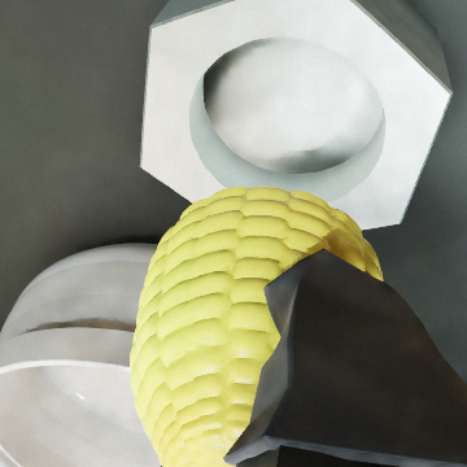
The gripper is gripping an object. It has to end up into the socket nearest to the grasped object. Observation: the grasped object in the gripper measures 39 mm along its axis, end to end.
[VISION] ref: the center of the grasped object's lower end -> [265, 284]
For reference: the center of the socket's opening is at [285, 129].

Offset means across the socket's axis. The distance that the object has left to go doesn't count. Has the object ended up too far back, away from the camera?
Yes
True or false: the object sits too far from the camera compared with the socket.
True
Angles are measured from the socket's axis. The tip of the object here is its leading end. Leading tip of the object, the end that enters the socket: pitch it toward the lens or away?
Toward the lens
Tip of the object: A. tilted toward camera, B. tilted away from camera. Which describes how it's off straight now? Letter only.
B
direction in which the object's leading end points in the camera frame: [0.10, -0.71, 0.70]
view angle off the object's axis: 39.4°
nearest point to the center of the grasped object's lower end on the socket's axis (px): [260, 249]
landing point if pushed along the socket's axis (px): [289, 160]
